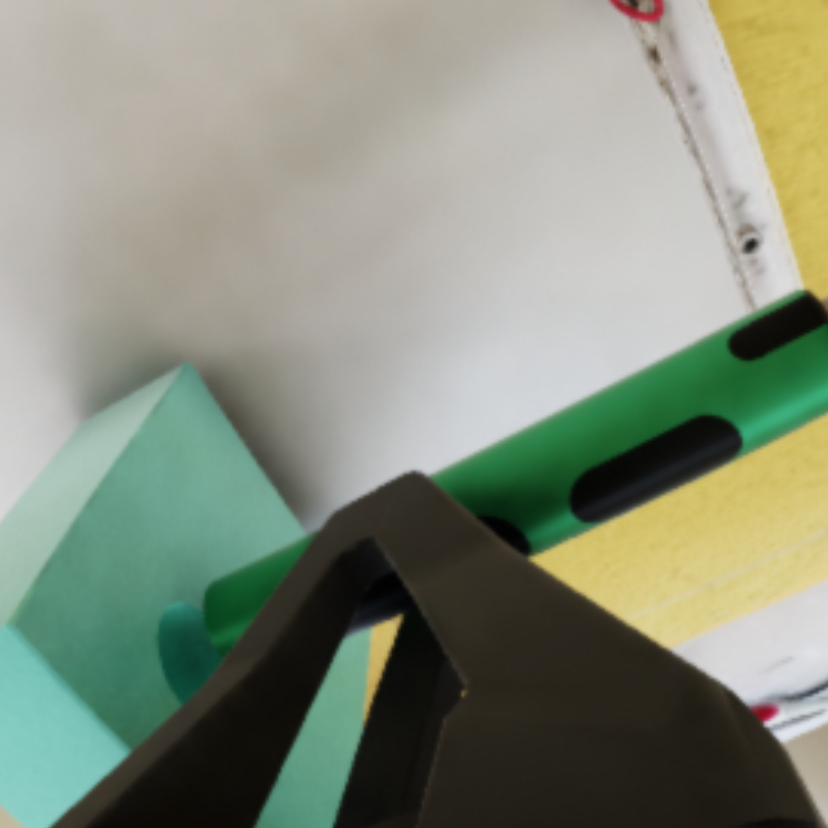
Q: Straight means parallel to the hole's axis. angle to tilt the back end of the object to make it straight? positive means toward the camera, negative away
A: -6°
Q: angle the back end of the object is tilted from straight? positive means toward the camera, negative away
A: +6°
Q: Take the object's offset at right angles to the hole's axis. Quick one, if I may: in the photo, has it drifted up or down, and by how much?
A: Up, 3.1 mm
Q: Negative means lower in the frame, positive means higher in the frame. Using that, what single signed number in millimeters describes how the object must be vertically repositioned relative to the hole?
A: -3.1 mm
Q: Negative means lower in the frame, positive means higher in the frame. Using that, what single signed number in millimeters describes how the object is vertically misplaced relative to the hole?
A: +3.1 mm
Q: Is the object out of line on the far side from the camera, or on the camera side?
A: On the far side from the camera, 6.4 mm.
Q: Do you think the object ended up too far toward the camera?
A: No
